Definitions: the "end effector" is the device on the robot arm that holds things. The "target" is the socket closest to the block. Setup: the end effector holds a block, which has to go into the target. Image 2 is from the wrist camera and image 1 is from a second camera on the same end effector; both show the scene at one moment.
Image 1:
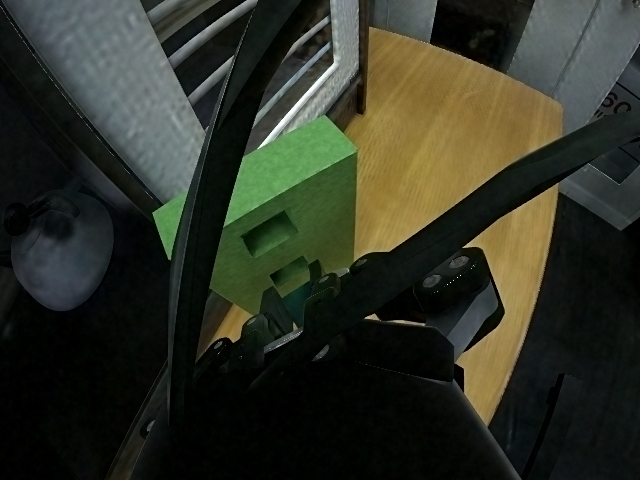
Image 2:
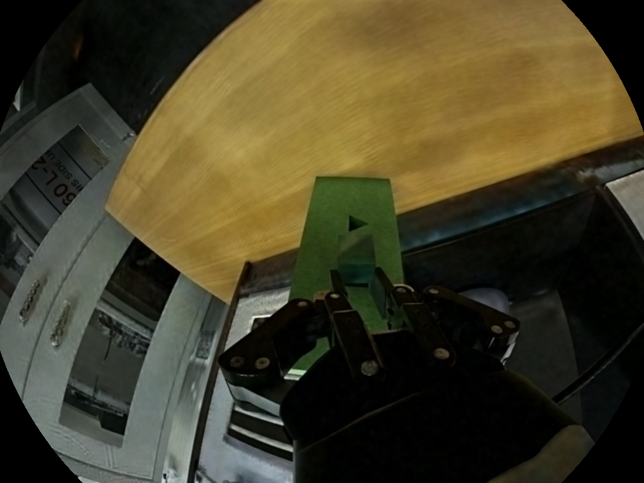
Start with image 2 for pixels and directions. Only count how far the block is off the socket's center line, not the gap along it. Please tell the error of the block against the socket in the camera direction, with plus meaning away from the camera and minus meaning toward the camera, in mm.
-9 mm
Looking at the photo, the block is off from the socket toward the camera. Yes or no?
Yes
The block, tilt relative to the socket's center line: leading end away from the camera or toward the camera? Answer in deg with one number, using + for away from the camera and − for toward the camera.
-1
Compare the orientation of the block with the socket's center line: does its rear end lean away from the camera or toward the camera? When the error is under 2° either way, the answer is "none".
none
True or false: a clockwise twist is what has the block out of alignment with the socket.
False
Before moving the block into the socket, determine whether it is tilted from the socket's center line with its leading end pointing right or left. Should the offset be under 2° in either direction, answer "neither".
neither
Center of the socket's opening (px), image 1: (290, 271)
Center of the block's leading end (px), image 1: (302, 291)
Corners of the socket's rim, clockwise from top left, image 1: (267, 276), (305, 253), (310, 267), (276, 288)
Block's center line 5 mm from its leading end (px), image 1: (306, 298)
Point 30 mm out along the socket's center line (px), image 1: (314, 310)
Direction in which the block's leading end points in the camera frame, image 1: [-0.53, -0.76, 0.37]
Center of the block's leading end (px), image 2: (354, 269)
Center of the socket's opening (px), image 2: (353, 272)
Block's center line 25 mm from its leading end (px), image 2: (356, 248)
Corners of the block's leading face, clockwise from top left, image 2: (338, 256), (369, 255), (372, 283), (338, 283)
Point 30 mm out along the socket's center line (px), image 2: (355, 250)
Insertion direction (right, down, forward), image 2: [0.07, 0.64, 0.76]
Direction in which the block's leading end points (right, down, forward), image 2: [0.07, 0.65, 0.76]
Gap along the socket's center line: 18 mm
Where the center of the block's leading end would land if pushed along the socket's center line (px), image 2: (353, 281)
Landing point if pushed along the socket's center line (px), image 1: (287, 267)
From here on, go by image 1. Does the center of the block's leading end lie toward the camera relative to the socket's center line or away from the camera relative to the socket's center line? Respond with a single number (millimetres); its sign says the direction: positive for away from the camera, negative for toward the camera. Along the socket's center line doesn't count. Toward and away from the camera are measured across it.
-9
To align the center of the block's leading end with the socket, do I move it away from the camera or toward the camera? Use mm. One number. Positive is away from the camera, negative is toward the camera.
9
